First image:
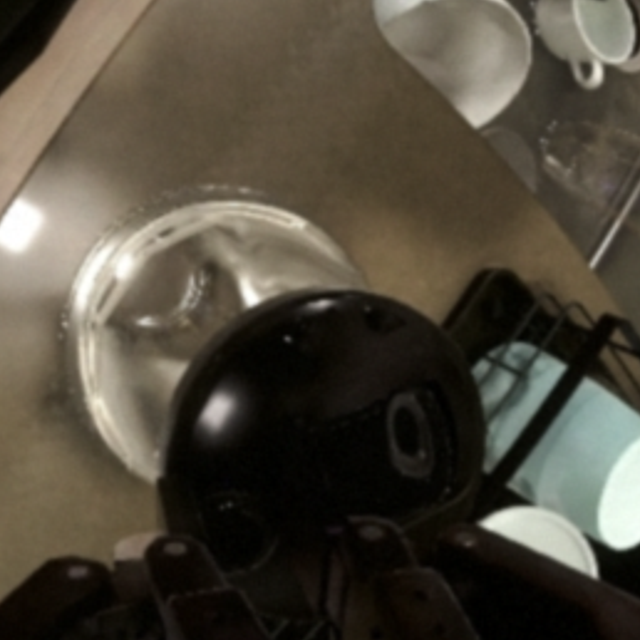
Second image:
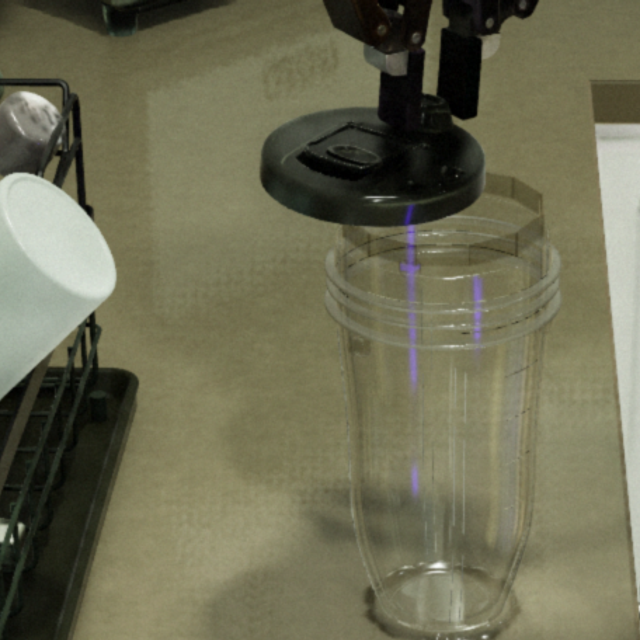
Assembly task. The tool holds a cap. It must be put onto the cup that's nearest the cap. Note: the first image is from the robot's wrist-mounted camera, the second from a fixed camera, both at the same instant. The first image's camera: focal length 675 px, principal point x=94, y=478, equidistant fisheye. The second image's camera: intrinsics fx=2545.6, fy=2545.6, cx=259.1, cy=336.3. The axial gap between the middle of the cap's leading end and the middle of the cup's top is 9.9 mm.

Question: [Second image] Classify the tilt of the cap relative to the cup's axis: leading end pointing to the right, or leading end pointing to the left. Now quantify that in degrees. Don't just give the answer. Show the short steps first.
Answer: Leading end at x=372, y=178
20 mm back along its center line: x=373, y=135
If it were straight, that would be at x=371, y=134
The difference has a component of 2.3 px to the right
At about 2.33 px/mm, that's 2.3 / 2.33 = 1.0 mm
Its tail end leans asin(1.0 / 20) = 3° that way, so its leading end points to the left
So: 3° left

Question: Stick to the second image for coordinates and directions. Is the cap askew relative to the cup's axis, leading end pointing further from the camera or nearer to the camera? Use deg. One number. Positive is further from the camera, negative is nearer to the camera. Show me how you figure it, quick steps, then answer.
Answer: If it were straight, the cap would be seen about 68° from end-on
It's seen about 65° from end-on
Its tail end leans 68 - 65 = 3° nearer to the camera, so its leading end points further from the camera
So: 3

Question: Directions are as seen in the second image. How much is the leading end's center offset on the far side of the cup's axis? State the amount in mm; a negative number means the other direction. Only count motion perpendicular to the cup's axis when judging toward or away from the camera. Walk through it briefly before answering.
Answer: The second image: leading end at x=372, y=178, cup at x=442, y=204
The first image: leading end at x=324, y=456, cup at x=249, y=372
Let g be the gap along the axis, d the offset away from the second image's camera, and s the offset to the right in the second image
s ≈ -30.3 mm
In the second image it looks 11.6 mm out along the axis: 0.92 g + 0.38 d + 0.01 s = 11.6
In the first image it looks 0.9 mm across the axis (down is positive): 0.98 d + 0.19 s = 0.9
Solving: g = 10.1 mm, d = 6.8 mm
So: 6.8

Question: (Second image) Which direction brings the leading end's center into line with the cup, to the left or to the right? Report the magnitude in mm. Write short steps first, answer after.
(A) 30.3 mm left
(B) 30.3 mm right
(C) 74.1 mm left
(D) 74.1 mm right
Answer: Leading end at x=372, y=178, cup at x=442, y=204
Gap along the axis ≈ 9.9 mm
Pushed straight on, it lands at x=372, y=199
Its miss has a component of 70.1 px to the left
Scale that way ≈ 2.31 px/mm
Offset = 70.1 / 2.31 = 30.3 mm
So: B
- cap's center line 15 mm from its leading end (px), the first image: x=344, y=474
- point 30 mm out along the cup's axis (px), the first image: x=281, y=405
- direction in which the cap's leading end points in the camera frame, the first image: [-0.04, -0.35, 0.94]
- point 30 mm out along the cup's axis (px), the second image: x=442, y=139
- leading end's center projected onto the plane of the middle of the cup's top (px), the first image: x=313, y=443
